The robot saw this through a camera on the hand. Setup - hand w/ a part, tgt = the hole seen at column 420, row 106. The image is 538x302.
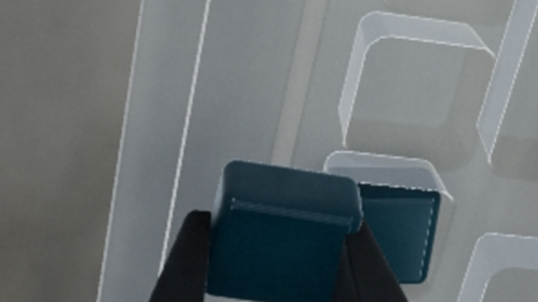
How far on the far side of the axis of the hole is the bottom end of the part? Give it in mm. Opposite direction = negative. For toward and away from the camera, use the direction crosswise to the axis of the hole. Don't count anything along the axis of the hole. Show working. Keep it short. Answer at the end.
Leading end at (278, 213), hole at (420, 106)
Gap along the axis ≈ 15.2 mm
Pushed straight in, it lands at (269, 158)
Its miss has a component of 6.4 px to the far side
Scale that way ≈ 5.17 px/mm
Offset = 6.4 / 5.17 = 1.2 mm
So: 1.2
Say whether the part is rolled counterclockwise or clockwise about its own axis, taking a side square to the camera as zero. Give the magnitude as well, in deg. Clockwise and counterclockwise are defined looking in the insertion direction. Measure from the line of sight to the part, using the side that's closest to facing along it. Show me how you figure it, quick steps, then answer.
Across its leading end, its midline runs from (212, 203) to (342, 222)
Square to the camera, that would run from (211, 215) to (345, 210)
So it's rolled about 14° clockwise
So: Clockwise, 14°
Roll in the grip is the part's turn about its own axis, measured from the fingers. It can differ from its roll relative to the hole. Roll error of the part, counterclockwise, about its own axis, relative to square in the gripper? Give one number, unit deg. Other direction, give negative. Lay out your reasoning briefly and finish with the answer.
Across its leading end, its midline runs from (212, 203) to (342, 222)
Square in the fingers, that would run from (212, 208) to (344, 217)
So it's rolled about 6° clockwise
So: -6
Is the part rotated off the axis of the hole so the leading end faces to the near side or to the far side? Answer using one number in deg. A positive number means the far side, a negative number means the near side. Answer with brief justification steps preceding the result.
If it were straight, the part would be seen about 36° from end-on
It's seen about 42° from end-on
Its back end leans 42 - 36 = 6° to the far side, so its leading end points to the near side
So: -6
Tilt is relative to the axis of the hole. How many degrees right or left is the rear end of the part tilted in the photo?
6° left.
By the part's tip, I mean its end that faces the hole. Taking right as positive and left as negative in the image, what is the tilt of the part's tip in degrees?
6°
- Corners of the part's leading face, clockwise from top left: (225, 151), (360, 172), (327, 269), (200, 251)
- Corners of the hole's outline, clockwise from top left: (370, 34), (504, 52), (466, 173), (339, 159)
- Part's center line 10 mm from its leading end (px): (280, 260)
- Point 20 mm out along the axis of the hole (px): (450, 175)
